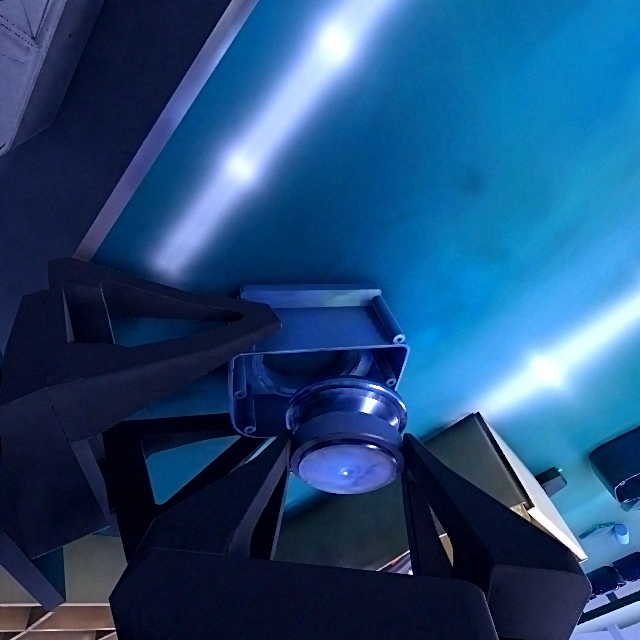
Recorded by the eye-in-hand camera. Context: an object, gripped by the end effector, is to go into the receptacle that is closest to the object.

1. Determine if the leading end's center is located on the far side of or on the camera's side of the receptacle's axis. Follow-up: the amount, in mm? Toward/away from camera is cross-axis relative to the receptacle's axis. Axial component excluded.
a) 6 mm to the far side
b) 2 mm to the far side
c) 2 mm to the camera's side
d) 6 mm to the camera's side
b
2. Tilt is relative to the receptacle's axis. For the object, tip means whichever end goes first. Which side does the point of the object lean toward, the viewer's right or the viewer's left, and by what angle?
The viewer's right, 13°
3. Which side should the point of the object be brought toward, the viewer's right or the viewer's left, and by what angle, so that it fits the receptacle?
The viewer's left, 13°
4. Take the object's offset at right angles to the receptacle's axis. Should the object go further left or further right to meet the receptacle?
left
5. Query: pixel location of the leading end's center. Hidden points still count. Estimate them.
[345, 414]
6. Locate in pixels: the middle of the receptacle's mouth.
[317, 395]
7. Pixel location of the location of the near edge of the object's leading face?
[335, 375]
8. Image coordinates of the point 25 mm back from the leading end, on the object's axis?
[347, 468]
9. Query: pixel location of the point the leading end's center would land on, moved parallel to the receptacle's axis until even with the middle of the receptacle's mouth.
[338, 392]
